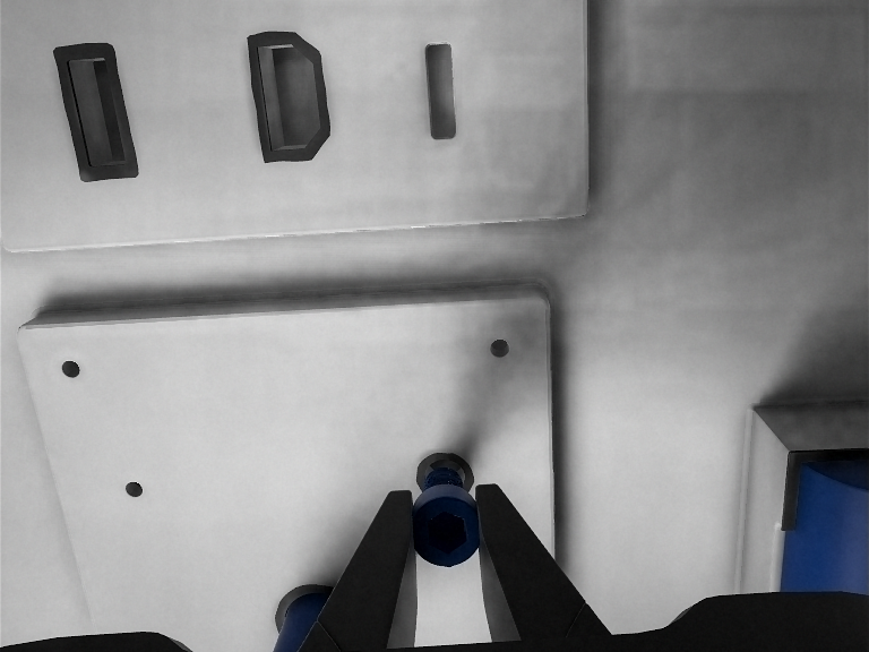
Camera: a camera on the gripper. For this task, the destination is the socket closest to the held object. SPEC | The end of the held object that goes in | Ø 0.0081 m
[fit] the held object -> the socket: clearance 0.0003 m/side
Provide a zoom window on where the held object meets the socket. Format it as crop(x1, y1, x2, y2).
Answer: crop(340, 450, 510, 620)
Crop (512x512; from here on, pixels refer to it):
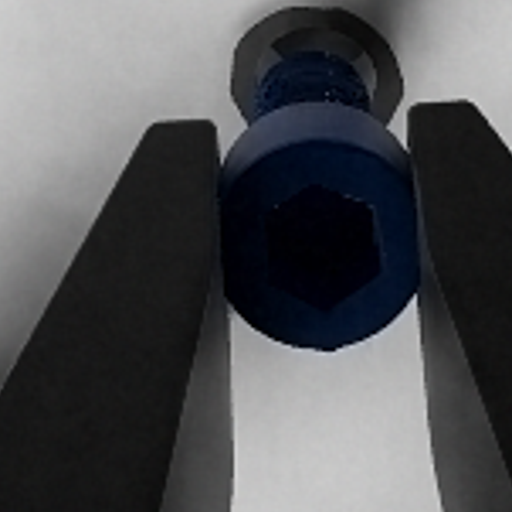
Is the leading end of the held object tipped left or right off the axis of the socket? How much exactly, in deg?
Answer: Left, 2 degrees
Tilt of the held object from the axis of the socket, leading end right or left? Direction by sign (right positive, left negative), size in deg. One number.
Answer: -2
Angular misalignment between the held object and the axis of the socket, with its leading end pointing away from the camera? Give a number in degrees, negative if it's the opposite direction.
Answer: +15
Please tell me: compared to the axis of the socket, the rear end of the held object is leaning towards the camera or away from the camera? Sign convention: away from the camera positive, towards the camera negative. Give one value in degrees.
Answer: -15
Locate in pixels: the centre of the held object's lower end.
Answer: (311, 105)
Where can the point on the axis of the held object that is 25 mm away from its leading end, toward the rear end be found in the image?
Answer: (318, 228)
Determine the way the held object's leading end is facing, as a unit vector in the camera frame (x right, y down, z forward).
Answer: [0.00, -0.08, 1.00]
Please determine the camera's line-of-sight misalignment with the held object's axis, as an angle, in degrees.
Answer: 17 degrees
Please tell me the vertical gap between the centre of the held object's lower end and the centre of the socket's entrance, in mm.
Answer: 3.1 mm
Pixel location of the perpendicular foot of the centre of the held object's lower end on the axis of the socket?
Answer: (313, 104)
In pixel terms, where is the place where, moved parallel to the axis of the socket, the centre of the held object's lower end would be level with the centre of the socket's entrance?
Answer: (313, 82)
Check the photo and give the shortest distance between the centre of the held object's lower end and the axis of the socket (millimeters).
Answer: 0.2 mm
